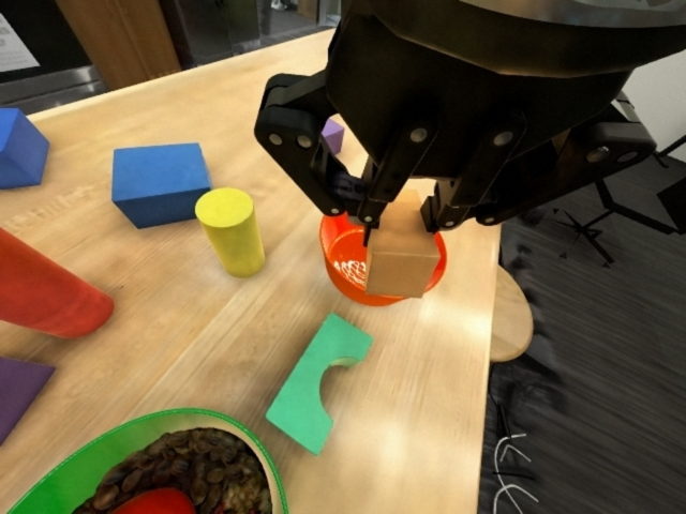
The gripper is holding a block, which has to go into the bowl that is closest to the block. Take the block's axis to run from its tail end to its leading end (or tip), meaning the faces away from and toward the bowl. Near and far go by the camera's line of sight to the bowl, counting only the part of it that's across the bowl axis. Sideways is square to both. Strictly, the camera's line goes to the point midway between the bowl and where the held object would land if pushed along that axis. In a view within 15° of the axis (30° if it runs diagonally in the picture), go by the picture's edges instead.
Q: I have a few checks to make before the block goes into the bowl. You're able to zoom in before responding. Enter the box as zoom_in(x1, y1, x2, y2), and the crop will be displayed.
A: zoom_in(250, 100, 630, 480)
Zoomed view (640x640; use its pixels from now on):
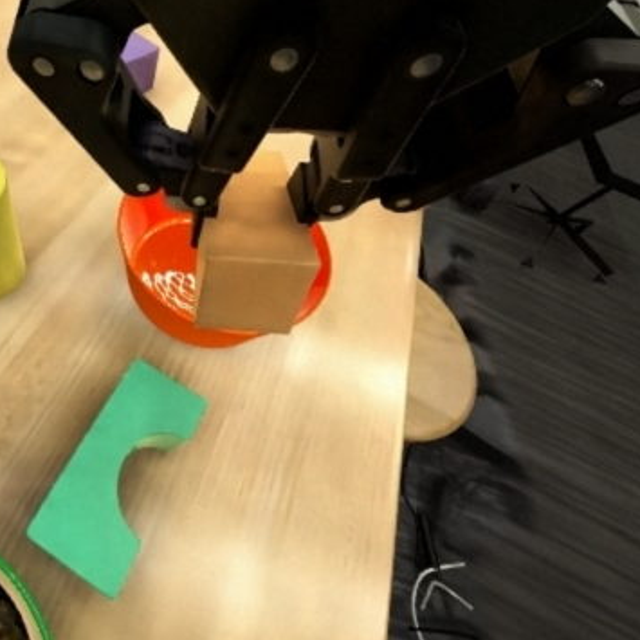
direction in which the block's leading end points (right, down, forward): [-0.03, 0.71, 0.70]

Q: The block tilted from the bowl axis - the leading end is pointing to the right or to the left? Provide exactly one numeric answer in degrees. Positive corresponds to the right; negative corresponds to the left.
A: 13

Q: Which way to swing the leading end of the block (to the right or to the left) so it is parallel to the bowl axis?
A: left
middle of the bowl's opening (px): (227, 231)
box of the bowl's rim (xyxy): [122, 157, 328, 330]

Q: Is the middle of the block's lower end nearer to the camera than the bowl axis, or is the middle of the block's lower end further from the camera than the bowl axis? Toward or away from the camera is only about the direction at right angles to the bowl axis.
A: nearer

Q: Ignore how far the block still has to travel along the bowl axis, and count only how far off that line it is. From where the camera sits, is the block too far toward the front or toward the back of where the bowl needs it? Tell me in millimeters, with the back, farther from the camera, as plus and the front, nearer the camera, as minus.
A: -30 mm

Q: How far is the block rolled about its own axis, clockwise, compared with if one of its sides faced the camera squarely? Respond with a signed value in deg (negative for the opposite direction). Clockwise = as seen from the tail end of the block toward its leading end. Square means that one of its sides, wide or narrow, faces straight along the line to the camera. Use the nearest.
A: -14
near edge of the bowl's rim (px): (179, 311)
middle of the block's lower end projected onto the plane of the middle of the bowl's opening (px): (223, 280)
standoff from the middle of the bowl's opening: 14 mm
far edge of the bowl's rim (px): (263, 173)
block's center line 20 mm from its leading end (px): (241, 232)

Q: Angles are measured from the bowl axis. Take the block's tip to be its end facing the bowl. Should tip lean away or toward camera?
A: away
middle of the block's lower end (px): (233, 265)
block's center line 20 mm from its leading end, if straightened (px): (249, 239)
